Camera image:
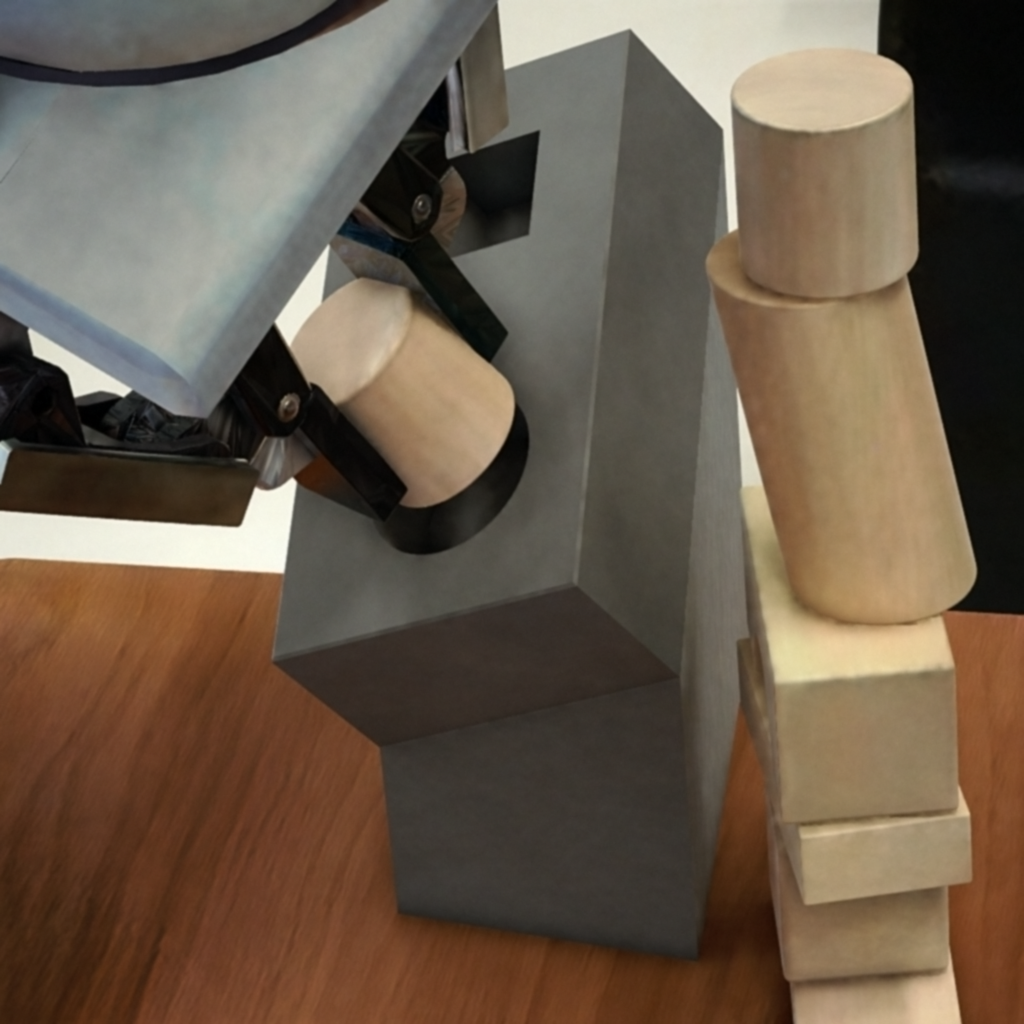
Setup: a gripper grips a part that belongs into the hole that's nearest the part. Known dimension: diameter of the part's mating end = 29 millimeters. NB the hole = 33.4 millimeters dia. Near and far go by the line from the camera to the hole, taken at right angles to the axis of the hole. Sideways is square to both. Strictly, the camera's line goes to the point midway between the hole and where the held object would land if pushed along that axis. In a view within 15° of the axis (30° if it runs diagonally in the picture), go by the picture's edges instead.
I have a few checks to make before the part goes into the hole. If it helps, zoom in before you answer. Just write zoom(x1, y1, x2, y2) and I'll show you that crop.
zoom(210, 270, 570, 630)
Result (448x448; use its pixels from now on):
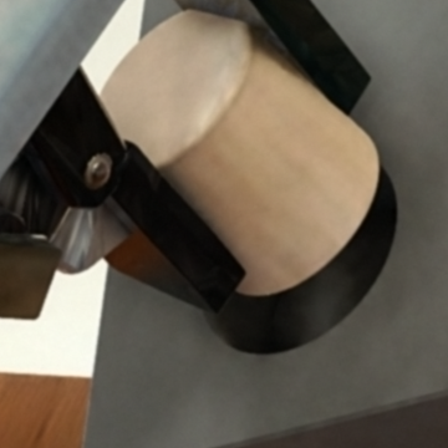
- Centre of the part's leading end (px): (299, 211)
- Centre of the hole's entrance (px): (297, 249)
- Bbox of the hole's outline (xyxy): [200, 146, 396, 354]
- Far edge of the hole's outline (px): (238, 196)
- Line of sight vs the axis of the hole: 47°
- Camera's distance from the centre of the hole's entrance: 72.2 cm
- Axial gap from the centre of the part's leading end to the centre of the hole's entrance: 2.7 mm
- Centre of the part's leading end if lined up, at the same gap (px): (286, 239)
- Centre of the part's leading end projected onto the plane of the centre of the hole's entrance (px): (309, 221)
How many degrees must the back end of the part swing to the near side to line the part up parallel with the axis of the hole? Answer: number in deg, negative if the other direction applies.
8
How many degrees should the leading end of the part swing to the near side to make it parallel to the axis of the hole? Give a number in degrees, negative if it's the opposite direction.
-8
